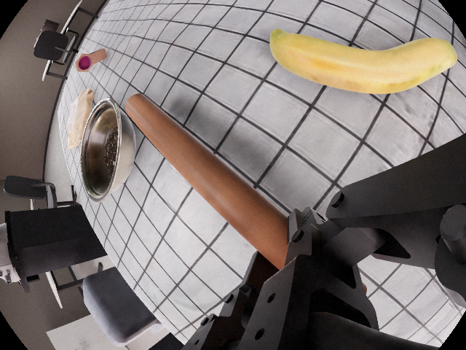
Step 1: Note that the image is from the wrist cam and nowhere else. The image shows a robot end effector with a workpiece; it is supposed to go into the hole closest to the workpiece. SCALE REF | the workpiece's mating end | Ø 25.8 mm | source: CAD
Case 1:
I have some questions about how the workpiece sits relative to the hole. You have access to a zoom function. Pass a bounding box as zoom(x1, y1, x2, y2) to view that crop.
zoom(50, 0, 230, 180)
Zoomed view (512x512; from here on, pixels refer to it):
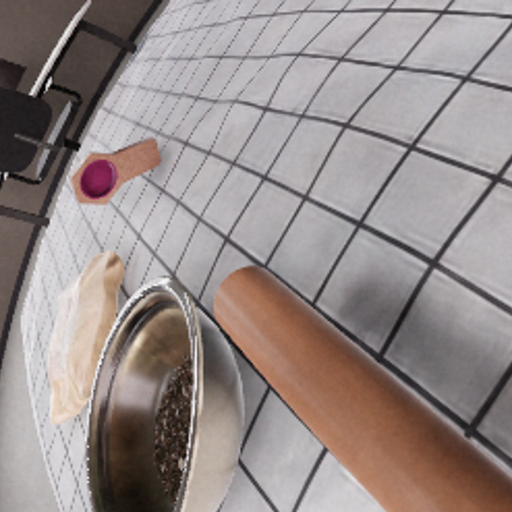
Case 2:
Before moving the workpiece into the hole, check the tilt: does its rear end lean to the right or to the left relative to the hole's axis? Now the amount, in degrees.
4° left
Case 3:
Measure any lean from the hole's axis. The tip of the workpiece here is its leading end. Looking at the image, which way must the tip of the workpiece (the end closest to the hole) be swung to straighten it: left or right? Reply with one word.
left
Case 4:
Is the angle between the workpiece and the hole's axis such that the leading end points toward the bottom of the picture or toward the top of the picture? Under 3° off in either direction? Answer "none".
none
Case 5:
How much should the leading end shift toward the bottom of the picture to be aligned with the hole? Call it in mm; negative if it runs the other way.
-12.7
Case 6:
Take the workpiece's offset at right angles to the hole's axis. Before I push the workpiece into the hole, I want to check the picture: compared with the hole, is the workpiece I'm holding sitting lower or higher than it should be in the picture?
lower
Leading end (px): (245, 298)
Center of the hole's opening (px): (98, 179)
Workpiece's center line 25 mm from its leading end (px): (273, 326)
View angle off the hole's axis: 12°
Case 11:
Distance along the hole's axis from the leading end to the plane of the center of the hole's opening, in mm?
Hard to tell when looking along the axis: about 236 to 282 mm. A look from the side would help.
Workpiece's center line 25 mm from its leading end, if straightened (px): (276, 322)
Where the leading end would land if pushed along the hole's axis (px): (105, 192)
